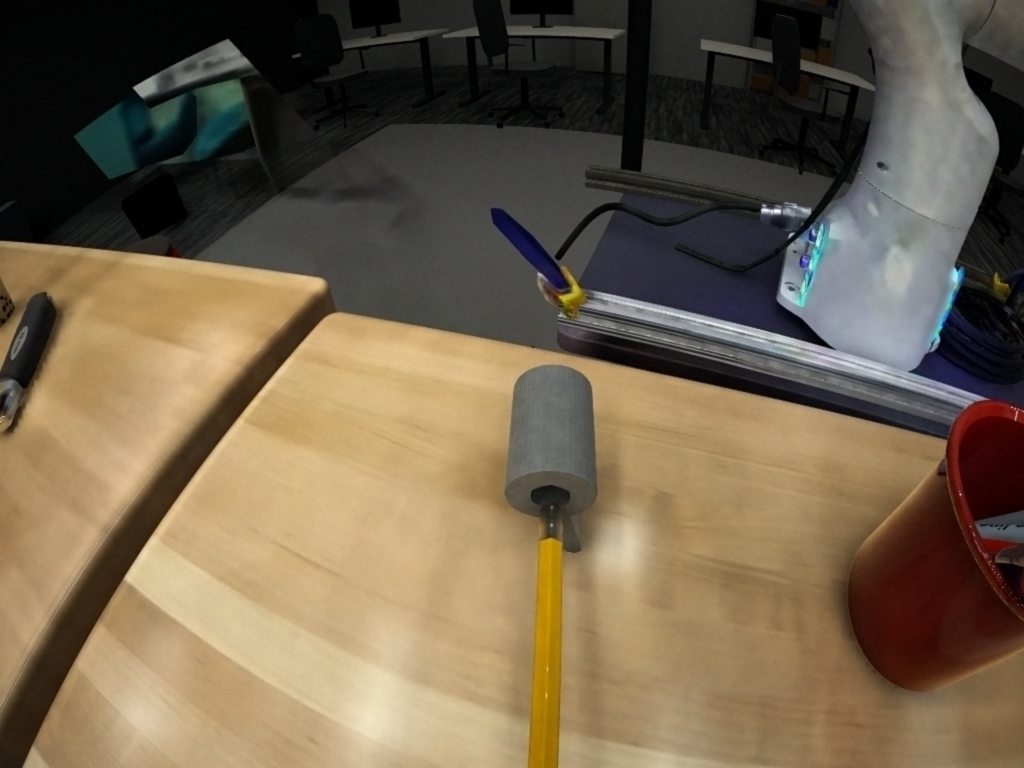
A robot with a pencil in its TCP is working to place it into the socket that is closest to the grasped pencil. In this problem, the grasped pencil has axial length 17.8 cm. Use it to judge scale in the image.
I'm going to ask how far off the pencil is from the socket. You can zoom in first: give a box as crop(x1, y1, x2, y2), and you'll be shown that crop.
crop(500, 460, 630, 590)
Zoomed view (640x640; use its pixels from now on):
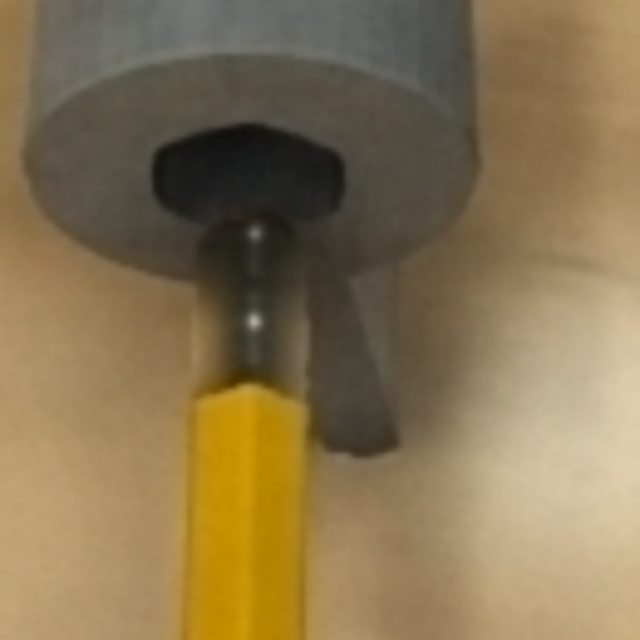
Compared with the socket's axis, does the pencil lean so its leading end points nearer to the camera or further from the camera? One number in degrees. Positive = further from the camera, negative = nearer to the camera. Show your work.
If it were straight, the pencil would be seen about 60° from end-on
It's seen about 51° from end-on
Its back end leans 60 - 51 = 9° nearer to the camera, so its leading end points further from the camera
So: 9
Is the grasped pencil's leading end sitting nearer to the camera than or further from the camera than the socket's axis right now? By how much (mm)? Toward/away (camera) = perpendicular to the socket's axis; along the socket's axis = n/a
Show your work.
Leading end at (251,233), socket at (250,180)
Gap along the axis ≈ 2.1 mm
Pushed straight in, it lands at (252,206)
Its miss has a component of 25.9 px further from the camera
Scale that way ≈ 7.91 px/mm
Offset = 25.9 / 7.91 = 3.3 mm
So: 3.3 mm further
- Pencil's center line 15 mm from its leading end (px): (247,422)
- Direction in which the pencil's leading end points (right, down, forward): [0.07, -0.60, 0.80]
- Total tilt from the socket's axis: 9 degrees
